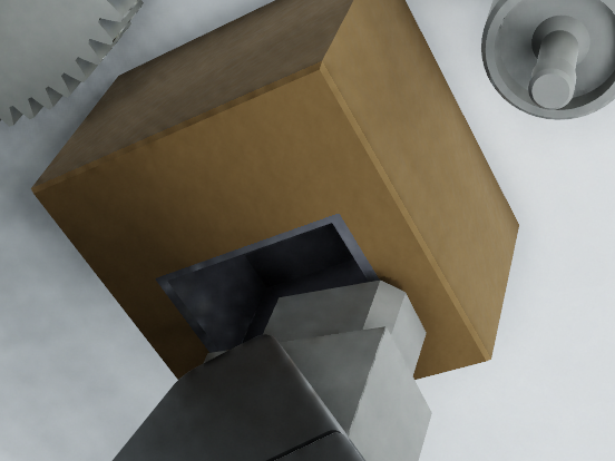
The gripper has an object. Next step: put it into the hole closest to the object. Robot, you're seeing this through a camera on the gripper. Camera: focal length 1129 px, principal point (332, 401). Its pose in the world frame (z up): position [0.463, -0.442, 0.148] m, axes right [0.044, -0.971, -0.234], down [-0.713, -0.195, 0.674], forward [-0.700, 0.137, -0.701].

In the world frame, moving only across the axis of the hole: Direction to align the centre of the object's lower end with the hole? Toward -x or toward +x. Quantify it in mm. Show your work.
Move to the right ≈ -7.4 mm, along [-0.26, -0.97, 0.00]
Move away from the viewer ≈ 2.2 mm, along [-0.97, 0.26, 0.00]
x: -7.4 × -0.26 + 2.2 × -0.97 = -0.2 mm
Final answer: 0.2 mm -x
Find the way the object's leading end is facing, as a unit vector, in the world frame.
[0.08, -0.03, -1.00]
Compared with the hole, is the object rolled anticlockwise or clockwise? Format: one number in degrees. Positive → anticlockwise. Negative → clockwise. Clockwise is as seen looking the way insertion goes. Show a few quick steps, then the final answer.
Across its leading end, its midline runs from (279, 326) to (412, 306)
Matched to the hole, that would run from (283, 332) to (409, 300)
So it's rolled about 6° clockwise
Final answer: -6
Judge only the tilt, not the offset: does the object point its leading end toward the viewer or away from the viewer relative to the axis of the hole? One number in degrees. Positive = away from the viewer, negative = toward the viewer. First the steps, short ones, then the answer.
If it were straight, the object would be seen about 41° from end-on
It's seen about 46° from end-on
Its back end leans 46 - 41 = 5° away from the viewer, so its leading end points toward the viewer
Final answer: -5
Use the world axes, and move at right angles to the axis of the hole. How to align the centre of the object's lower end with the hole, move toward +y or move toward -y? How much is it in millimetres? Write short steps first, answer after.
Move to the right ≈ -7.4 mm, along [-0.26, -0.97, 0.00]
Move away from the viewer ≈ 2.2 mm, along [-0.97, 0.26, 0.00]
y: -7.4 × -0.97 + 2.2 × 0.26 = 7.8 mm
Final answer: 7.8 mm +y
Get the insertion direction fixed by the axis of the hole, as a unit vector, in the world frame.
[0.00, 0.00, -1.00]
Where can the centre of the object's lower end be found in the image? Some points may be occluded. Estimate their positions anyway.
(344, 316)
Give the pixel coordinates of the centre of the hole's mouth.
(277, 299)
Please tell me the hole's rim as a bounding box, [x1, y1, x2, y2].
[167, 222, 391, 366]
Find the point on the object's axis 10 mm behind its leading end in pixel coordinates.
(318, 382)
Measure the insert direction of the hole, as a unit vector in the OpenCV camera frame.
[0.23, -0.67, 0.70]
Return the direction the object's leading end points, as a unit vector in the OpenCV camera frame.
[0.27, -0.72, 0.64]
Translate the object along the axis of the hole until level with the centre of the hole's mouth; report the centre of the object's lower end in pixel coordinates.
(345, 311)
